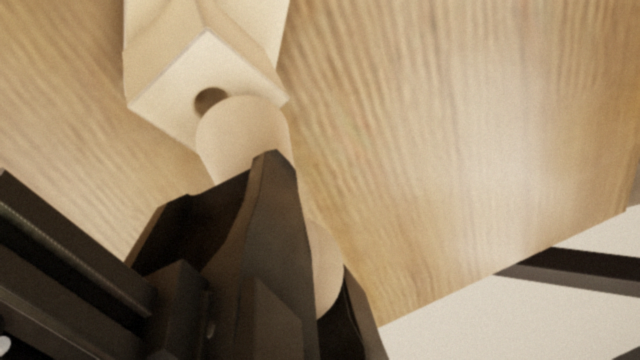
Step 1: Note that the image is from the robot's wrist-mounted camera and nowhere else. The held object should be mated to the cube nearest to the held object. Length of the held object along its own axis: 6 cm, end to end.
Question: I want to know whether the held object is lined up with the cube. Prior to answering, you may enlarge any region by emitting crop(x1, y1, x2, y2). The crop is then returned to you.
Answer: crop(10, 0, 370, 360)
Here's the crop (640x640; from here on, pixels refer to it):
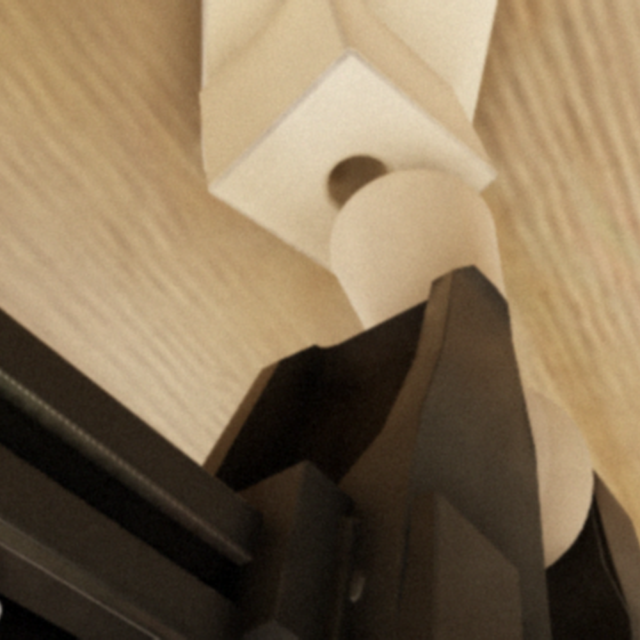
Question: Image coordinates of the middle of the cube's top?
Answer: (360, 184)
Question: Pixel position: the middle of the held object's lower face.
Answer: (414, 243)
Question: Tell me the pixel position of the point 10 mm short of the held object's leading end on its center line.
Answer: (425, 278)
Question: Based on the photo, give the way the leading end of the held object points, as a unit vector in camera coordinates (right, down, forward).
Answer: [-0.28, -0.55, 0.78]
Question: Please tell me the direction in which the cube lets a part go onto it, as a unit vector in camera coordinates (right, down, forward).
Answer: [-0.31, -0.64, 0.70]
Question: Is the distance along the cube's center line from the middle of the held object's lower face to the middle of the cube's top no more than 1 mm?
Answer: No
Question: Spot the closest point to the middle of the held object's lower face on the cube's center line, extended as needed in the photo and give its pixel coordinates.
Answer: (368, 210)
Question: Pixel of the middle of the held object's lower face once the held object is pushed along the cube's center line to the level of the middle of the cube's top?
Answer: (405, 218)
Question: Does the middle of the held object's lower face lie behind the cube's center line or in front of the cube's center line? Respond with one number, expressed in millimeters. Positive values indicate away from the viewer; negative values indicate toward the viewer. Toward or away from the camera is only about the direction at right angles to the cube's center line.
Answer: 8
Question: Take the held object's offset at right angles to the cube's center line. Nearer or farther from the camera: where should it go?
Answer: nearer
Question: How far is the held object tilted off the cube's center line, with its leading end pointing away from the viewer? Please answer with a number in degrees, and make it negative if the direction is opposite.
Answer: 7
